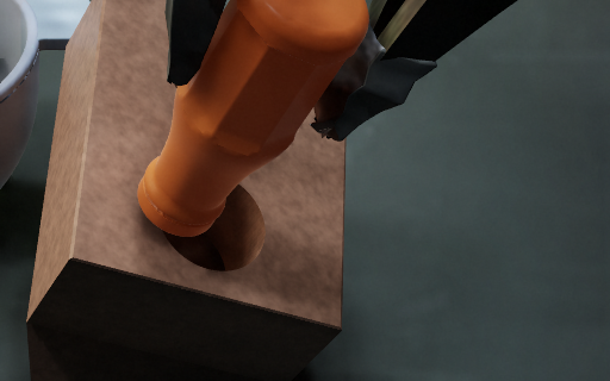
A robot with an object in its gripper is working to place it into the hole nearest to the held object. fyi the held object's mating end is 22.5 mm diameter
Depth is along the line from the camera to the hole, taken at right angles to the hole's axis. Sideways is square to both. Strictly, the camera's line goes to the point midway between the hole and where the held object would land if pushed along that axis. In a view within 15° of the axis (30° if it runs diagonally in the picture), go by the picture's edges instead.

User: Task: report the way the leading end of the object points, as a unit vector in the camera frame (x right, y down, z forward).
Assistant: [-0.43, 0.60, 0.68]
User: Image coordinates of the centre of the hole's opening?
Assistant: [212, 219]
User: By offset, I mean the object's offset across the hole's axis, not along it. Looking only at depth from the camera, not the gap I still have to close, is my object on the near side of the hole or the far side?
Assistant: It's on the near side.
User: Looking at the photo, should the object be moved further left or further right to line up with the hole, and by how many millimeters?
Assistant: Further right, 9.3 mm
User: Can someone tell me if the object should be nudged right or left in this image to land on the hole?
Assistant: It should be nudged right.
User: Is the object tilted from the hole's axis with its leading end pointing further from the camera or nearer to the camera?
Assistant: Nearer
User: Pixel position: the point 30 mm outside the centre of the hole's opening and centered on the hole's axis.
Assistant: [261, 156]
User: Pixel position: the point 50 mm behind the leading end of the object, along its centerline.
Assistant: [261, 70]
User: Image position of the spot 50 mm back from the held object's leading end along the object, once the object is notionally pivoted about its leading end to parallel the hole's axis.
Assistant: [258, 91]
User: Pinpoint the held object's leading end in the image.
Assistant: [175, 204]
